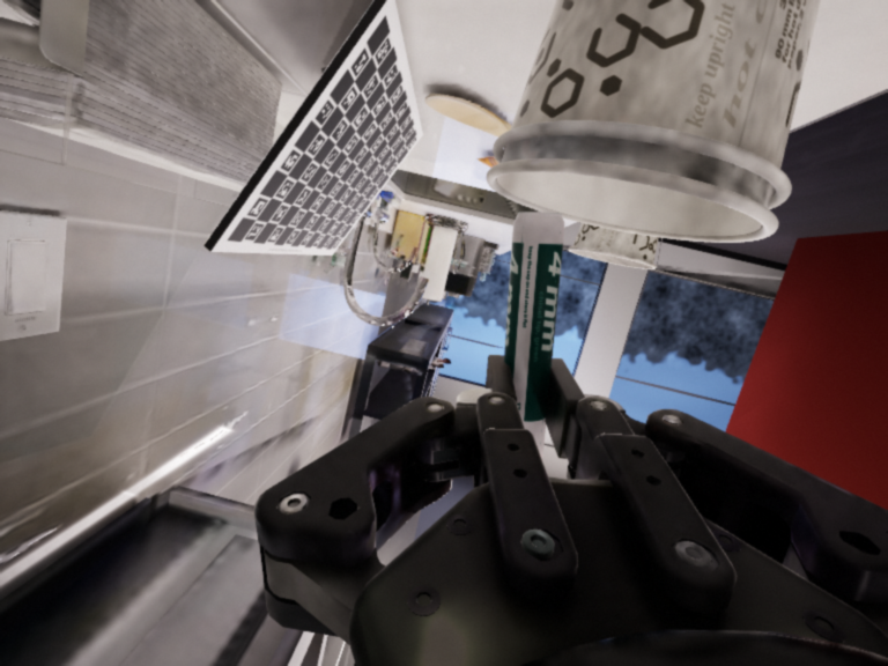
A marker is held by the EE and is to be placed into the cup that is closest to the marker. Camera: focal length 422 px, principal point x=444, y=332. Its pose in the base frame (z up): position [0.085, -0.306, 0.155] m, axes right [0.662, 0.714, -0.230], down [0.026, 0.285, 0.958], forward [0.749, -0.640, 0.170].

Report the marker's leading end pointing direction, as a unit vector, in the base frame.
[-0.17, -0.11, -0.98]
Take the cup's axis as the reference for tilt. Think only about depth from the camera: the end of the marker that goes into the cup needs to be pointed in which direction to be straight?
Away from the camera
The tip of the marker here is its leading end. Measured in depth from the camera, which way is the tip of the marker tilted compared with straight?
Toward the camera
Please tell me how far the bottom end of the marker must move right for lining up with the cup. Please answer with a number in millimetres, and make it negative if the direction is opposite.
23.9
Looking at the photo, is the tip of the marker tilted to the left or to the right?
To the left.
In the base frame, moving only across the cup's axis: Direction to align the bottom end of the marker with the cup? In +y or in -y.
+y
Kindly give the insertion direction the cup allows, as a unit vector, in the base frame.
[0.00, 0.00, -1.00]
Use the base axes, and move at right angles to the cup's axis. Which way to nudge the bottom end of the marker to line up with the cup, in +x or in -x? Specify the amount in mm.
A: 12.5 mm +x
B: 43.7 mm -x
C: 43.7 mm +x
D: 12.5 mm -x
A
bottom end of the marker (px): x=539, y=213
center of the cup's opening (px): x=614, y=210
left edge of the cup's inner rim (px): x=494, y=186
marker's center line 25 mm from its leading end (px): x=533, y=284
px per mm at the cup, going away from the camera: 0.6
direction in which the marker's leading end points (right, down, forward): [0.03, -0.97, -0.22]
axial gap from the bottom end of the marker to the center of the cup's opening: 6.0 mm
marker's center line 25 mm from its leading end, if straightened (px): x=521, y=283
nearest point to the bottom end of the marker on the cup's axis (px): x=609, y=228
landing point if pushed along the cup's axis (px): x=544, y=195
